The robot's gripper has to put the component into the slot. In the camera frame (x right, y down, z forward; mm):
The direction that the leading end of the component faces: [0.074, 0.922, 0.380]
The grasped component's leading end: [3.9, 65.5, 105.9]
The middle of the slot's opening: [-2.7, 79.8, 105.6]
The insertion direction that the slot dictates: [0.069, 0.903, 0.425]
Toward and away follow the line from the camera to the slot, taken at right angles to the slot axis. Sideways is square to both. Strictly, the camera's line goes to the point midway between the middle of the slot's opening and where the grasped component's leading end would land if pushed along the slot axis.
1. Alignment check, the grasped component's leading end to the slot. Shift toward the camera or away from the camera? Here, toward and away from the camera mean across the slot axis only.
Toward

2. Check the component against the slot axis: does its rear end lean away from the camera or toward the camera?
Away

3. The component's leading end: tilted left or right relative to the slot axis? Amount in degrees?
0.0 degrees

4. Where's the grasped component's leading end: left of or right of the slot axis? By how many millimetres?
8.1 mm right
